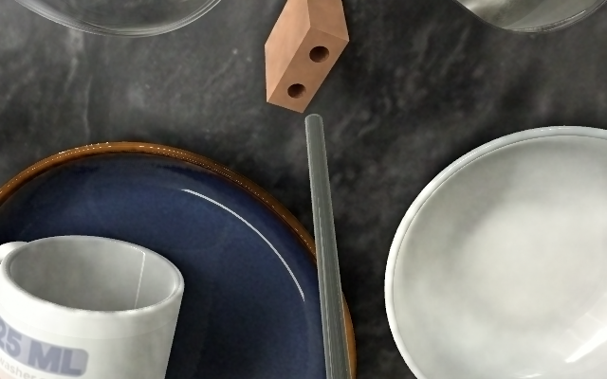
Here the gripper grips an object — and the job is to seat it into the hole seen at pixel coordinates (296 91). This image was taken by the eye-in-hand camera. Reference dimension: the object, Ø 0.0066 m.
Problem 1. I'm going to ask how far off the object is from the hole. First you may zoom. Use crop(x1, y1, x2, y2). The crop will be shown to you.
crop(250, 70, 380, 200)
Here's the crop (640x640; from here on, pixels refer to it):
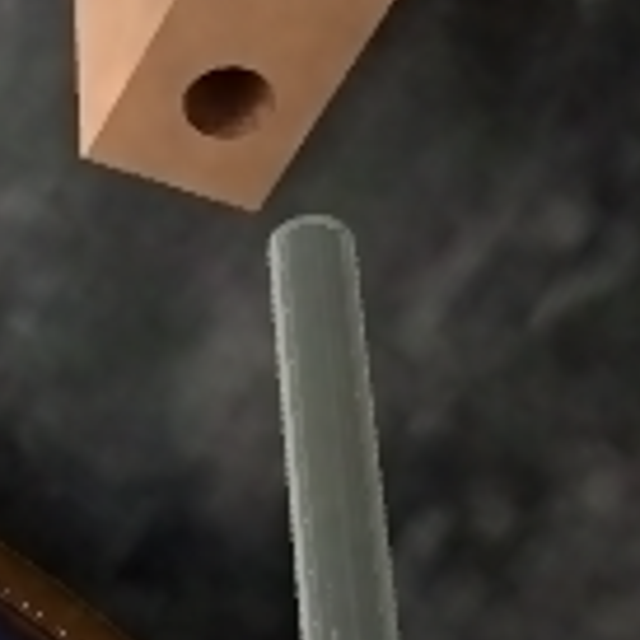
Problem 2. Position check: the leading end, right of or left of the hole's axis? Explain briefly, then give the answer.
Leading end at [311, 246], hole at [229, 103]
Gap along the axis ≈ 8.6 mm
Pushed straight in, it lands at [302, 170]
Its miss has a component of 66.4 px right
Scale that way ≈ 12.76 px/mm
Offset = 66.4 / 12.76 = 5.2 mm
Final answer: right
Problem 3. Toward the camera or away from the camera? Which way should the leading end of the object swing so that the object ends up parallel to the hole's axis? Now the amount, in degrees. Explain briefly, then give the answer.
If it were straight, the object would be seen about 44° from end-on
It's seen about 44° from end-on
Its tail end leans 44 - 44 = 0°
Final answer: 0°
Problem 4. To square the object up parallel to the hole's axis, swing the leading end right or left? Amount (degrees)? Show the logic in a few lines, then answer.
Leading end at [311, 246]
30 mm back along its center line: [340, 543]
If it were straight, that would be at [344, 541]
The difference has a component of 3.5 px left
At about 14.17 px/mm, that's 3.5 / 14.17 = 0.2 mm
Its tail end leans asin(0.2 / 30) = 0° that way
Final answer: 0°
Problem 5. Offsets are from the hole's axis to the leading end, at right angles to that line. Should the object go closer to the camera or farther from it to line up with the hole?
Closer
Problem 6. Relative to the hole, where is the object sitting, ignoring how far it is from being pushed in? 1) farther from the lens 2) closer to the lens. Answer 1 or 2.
1
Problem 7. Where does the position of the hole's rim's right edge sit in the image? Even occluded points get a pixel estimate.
[276, 98]
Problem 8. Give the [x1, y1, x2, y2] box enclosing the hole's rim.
[182, 66, 276, 138]
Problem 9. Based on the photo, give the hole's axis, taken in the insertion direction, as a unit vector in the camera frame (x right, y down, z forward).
[-0.07, -0.77, 0.63]
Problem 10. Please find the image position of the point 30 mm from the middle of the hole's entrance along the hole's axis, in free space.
[254, 385]
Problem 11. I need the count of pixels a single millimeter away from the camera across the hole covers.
9.9
